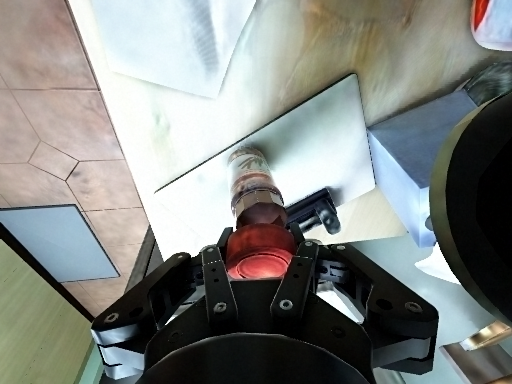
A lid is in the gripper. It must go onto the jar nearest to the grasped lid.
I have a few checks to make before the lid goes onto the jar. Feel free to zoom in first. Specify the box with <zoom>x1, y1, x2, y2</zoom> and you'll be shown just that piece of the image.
<zoom>190, 170, 310, 290</zoom>
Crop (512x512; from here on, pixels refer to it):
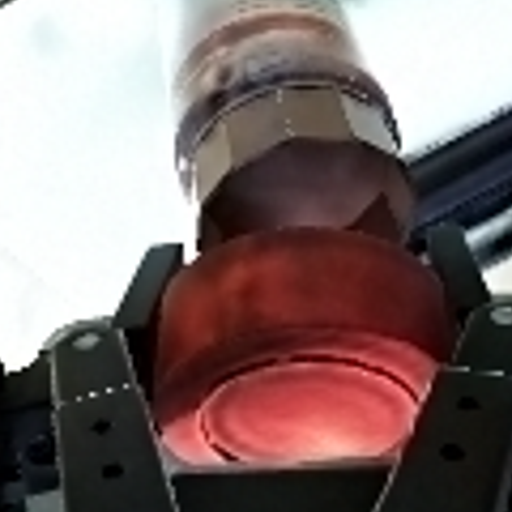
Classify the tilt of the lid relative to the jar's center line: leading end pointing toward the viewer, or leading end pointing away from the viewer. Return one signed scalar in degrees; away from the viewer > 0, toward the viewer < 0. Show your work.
If it were straight, the lid would be seen about 52° from end-on
It's seen about 54° from end-on
Its rear end leans 54 - 52 = 2° away from the viewer, so its leading end points toward the viewer
Final answer: -2
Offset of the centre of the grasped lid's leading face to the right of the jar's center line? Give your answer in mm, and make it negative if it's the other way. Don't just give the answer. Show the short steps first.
Leading end at x=304, y=323, jar at x=308, y=224
Gap along the axis ≈ 23.6 mm
Pushed straight on, it lands at x=282, y=235
Its miss has a component of 27.5 px to the left
Scale that way ≈ 4.69 px/mm
Offset = 27.5 / 4.69 = 5.9 mm
Final answer: -5.9
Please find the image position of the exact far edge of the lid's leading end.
x=326, y=400
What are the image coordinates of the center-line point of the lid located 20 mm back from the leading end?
x=307, y=421
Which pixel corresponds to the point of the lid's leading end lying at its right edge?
x=449, y=305
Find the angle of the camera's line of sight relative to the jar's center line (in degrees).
46 degrees
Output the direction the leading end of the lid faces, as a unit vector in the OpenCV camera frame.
[-0.01, -0.63, 0.78]
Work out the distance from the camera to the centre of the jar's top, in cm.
17.9 cm
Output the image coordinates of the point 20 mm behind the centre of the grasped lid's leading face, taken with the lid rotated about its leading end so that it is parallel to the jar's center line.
x=326, y=415
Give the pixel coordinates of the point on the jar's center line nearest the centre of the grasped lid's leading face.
x=332, y=310
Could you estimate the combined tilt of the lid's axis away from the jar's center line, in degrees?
10 degrees
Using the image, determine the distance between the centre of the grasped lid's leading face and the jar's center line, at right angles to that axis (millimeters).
6.0 mm
